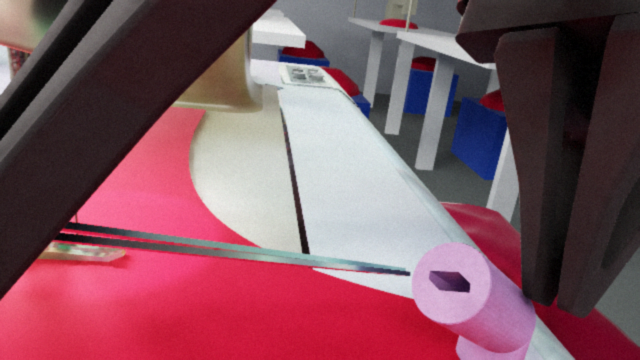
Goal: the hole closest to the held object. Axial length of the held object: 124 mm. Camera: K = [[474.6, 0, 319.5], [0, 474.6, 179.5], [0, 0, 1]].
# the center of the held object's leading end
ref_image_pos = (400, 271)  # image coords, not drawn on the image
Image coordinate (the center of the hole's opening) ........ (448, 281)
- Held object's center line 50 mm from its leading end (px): (220, 250)
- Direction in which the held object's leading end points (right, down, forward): [0.72, 0.20, 0.66]
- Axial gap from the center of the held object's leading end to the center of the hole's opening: 24 mm
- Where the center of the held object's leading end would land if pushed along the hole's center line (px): (442, 298)
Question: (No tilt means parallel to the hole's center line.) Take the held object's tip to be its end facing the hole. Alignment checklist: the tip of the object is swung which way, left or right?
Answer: right
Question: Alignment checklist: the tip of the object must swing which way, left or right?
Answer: left
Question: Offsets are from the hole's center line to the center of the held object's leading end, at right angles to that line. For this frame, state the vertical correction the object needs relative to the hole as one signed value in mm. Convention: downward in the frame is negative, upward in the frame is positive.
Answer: +4 mm
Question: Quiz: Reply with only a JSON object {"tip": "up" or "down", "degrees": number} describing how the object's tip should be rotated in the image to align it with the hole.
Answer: {"tip": "down", "degrees": 11}
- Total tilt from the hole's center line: 15 degrees
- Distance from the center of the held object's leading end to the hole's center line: 5 mm
